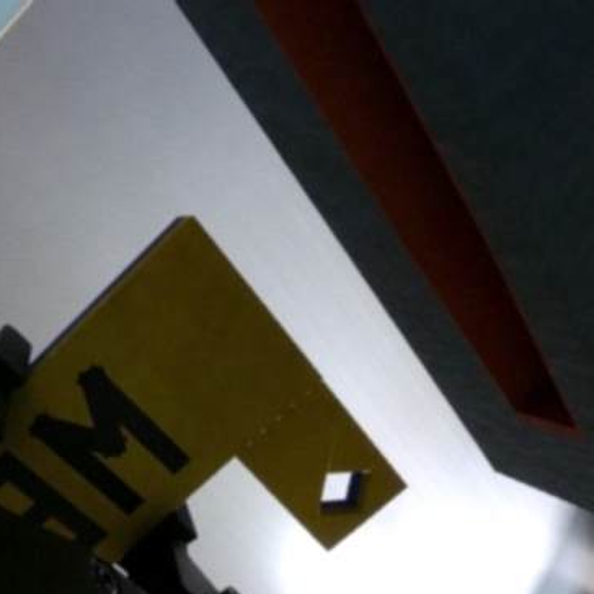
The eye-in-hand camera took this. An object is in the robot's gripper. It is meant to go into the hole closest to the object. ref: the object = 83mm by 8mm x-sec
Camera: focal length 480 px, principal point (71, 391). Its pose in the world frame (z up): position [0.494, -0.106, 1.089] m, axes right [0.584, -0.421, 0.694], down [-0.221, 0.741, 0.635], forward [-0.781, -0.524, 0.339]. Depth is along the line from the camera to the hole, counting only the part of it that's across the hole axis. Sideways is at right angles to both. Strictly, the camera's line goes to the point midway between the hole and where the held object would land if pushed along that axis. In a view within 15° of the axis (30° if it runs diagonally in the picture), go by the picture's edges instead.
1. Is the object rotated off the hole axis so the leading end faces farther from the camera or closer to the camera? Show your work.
If it were straight, the object would be seen about 74° from end-on
It's seen about 77° from end-on
Its tail end leans 77 - 74 = 3° farther from the camera, so its leading end points closer to the camera
So: Closer
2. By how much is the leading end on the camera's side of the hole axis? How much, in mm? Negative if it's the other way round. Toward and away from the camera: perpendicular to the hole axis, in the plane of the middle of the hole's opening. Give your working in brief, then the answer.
Leading end at (306, 365), hole at (433, 228)
Gap along the axis ≈ 15.4 mm
Pushed straight in, it lands at (359, 311)
Its miss has a component of 107.6 px farther from the camera
Scale that way ≈ 3.09 px/mm
Offset = 107.6 / 3.09 = 34.8 mm
So: -34.8
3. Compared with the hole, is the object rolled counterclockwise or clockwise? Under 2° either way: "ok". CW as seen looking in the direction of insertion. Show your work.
Across its leading end, its midline runs from (186, 215) to (399, 480)
Matched to the hole, that would run from (188, 215) to (396, 478)
So it's rolled about 1° counterclockwise
So: ok
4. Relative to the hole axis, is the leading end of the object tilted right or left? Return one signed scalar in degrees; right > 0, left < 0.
+3
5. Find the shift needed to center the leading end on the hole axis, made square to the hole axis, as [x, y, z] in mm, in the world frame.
[21.6, 16.7, -21.7]
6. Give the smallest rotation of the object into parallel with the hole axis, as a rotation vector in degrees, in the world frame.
[0, 0, -5]
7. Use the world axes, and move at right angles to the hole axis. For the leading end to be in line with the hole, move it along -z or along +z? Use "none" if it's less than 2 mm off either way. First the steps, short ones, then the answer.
Move right ≈ -1.1 mm, along [0.47, 0.37, 0.80]
Move farther from the camera ≈ -34.8 mm, along [-0.63, -0.49, 0.60]
z: -1.1 × 0.8 + -34.8 × 0.6 = -21.8 mm
So: -z
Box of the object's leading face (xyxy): [179, 215, 408, 485]
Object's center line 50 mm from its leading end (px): (134, 520)
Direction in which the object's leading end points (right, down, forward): [0.71, -0.69, -0.14]
